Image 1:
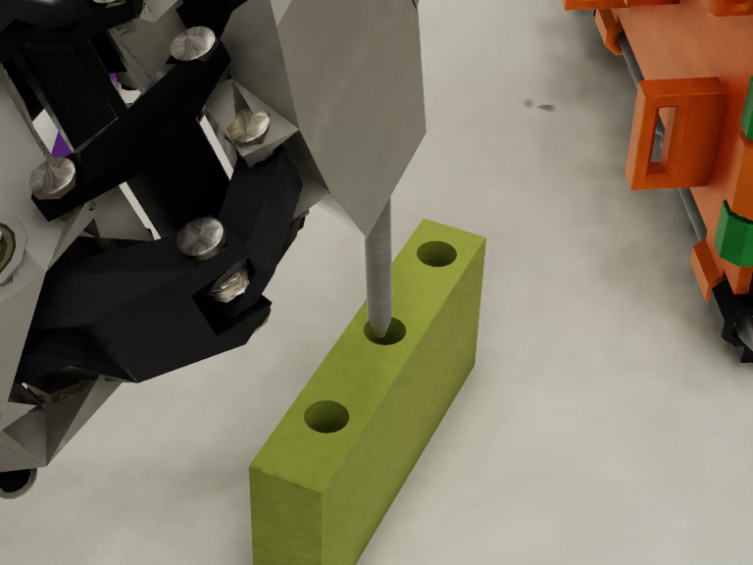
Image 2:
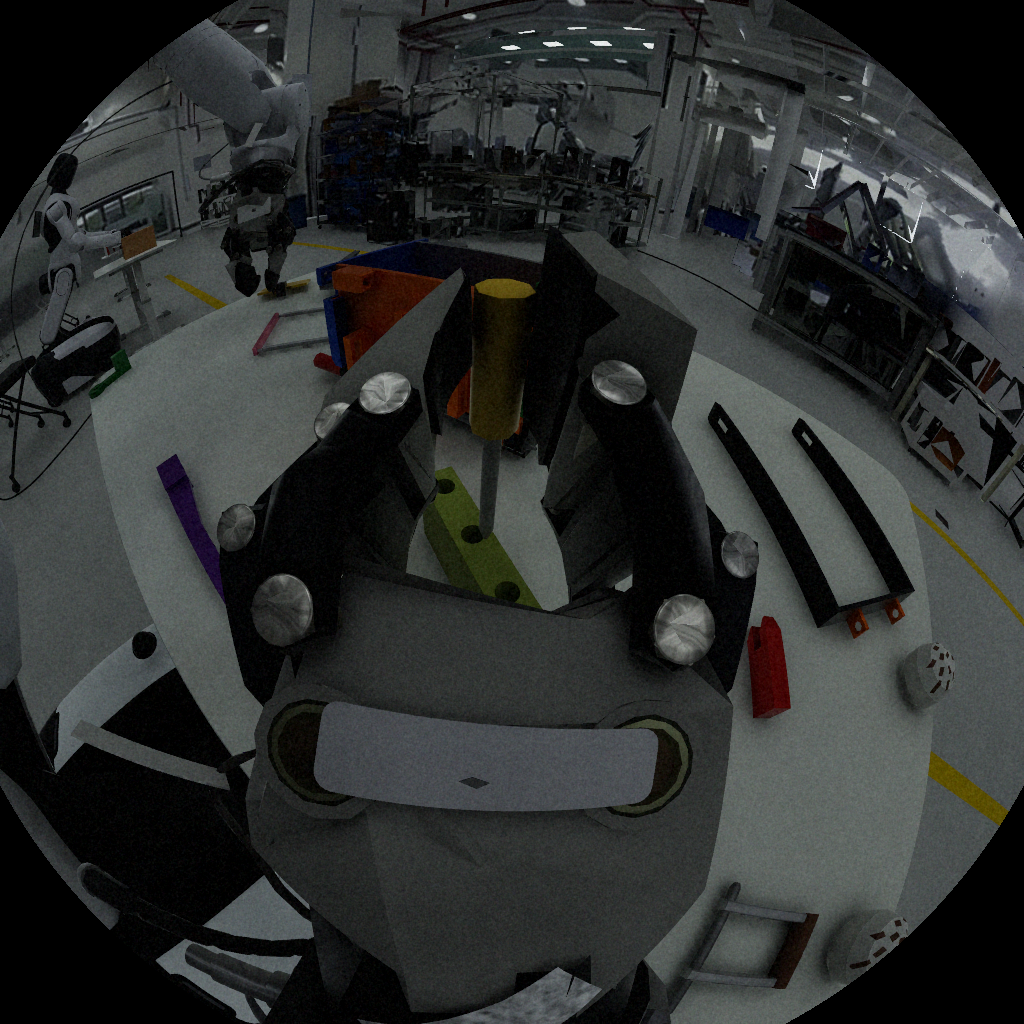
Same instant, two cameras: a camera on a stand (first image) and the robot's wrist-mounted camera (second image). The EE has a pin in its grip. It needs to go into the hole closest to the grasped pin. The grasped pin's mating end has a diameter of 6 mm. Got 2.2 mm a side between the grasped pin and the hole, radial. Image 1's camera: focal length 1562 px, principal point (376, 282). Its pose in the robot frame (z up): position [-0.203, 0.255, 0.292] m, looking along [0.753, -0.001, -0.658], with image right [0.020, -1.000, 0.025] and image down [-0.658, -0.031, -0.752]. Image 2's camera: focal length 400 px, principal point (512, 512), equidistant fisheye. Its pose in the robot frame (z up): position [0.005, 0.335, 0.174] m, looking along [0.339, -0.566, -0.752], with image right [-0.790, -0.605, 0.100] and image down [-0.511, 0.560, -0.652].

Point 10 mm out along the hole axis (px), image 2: (473, 519)
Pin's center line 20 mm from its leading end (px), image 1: (378, 272)
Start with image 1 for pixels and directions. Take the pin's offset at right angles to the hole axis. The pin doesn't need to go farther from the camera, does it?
Yes, it does.
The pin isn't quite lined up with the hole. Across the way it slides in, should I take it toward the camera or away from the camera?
away
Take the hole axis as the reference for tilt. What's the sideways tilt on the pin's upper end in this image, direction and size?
Left, 2°
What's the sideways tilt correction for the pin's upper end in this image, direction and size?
Right, 2°
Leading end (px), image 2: (485, 537)
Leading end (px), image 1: (380, 335)
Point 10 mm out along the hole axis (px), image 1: (386, 299)
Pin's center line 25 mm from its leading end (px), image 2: (488, 499)
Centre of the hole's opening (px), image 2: (472, 534)
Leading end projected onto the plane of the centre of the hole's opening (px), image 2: (484, 545)
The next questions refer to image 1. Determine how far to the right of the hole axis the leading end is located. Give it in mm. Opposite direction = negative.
-1
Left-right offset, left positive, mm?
1 mm
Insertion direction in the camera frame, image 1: [-0.02, 0.75, 0.66]
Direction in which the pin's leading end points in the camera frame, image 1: [0.02, 0.74, 0.67]
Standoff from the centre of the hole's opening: 6 mm
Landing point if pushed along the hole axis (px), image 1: (379, 353)
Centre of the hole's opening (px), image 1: (384, 330)
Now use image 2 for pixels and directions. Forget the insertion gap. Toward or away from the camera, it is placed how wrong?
Too much toward the camera
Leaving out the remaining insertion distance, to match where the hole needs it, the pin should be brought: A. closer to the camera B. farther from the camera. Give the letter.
B
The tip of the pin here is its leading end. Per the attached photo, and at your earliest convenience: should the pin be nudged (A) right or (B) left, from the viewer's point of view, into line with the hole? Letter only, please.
B
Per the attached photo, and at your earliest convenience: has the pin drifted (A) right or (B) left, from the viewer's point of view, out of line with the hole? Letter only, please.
A
